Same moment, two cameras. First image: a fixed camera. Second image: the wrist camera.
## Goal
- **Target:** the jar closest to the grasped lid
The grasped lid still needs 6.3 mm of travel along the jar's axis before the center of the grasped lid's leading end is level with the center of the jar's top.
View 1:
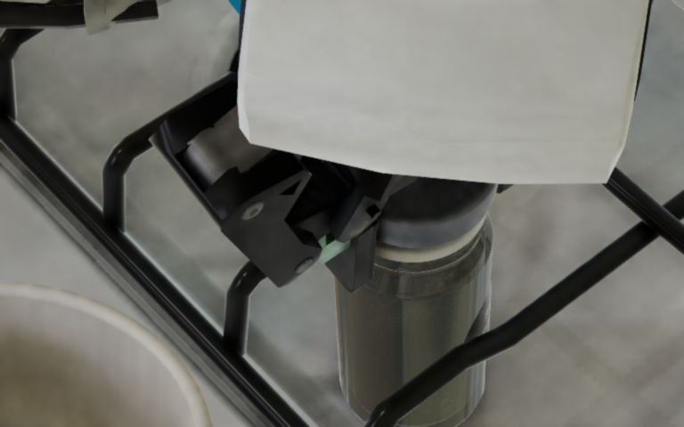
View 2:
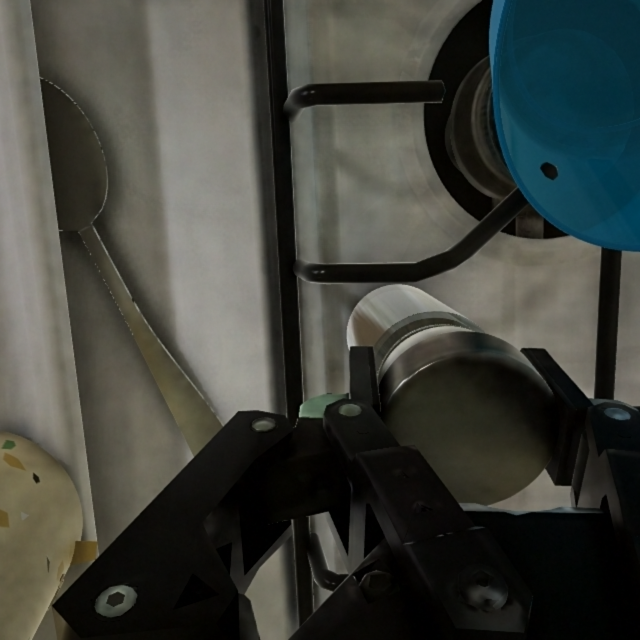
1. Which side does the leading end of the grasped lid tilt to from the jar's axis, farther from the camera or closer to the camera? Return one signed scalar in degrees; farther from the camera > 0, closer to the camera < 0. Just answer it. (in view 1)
9

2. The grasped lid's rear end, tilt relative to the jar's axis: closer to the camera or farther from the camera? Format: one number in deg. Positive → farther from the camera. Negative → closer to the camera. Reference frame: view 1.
-9

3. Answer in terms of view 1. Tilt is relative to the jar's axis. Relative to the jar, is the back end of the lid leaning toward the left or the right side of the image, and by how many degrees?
Toward the right side, 4 degrees

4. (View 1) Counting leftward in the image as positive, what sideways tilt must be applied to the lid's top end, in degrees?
4°
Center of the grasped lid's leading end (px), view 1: (412, 172)
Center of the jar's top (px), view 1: (412, 188)
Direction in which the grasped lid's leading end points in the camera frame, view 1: [-0.04, 0.45, 0.89]
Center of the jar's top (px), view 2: (449, 400)
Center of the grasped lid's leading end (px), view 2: (456, 407)
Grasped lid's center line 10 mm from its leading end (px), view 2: (465, 427)
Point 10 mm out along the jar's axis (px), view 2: (459, 412)
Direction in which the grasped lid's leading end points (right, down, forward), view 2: [0.02, -0.35, 0.94]
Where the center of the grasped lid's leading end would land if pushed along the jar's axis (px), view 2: (450, 399)
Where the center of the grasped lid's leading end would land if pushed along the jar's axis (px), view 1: (413, 187)
